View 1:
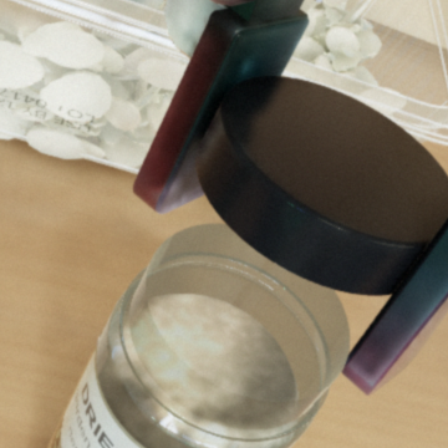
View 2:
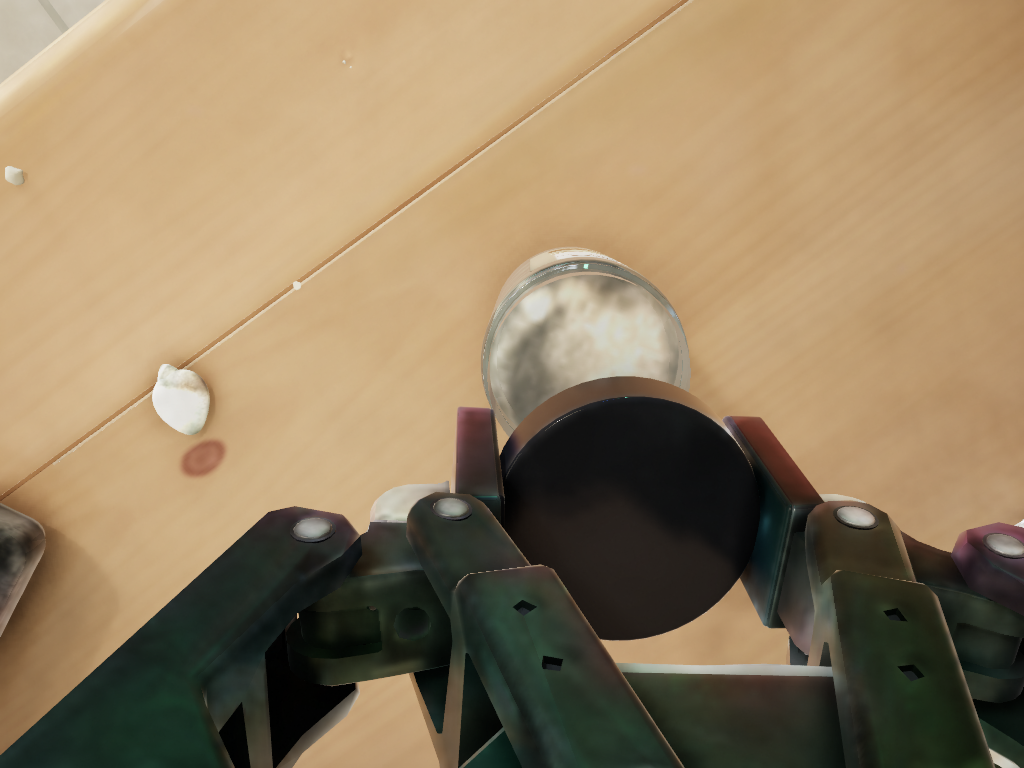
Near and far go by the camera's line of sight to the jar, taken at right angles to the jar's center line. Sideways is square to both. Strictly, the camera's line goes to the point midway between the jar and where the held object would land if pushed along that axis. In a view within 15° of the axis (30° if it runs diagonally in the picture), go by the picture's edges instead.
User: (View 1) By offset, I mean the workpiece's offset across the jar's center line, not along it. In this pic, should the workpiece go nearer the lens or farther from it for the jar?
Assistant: Nearer

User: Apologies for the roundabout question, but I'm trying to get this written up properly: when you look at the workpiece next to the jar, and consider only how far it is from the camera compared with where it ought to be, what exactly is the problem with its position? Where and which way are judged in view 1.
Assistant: It's too far from the camera

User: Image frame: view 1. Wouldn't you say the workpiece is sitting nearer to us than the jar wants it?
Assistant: No

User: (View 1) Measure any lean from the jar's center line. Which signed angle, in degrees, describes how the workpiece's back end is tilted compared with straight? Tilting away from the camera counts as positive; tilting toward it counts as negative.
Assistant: +8.1°
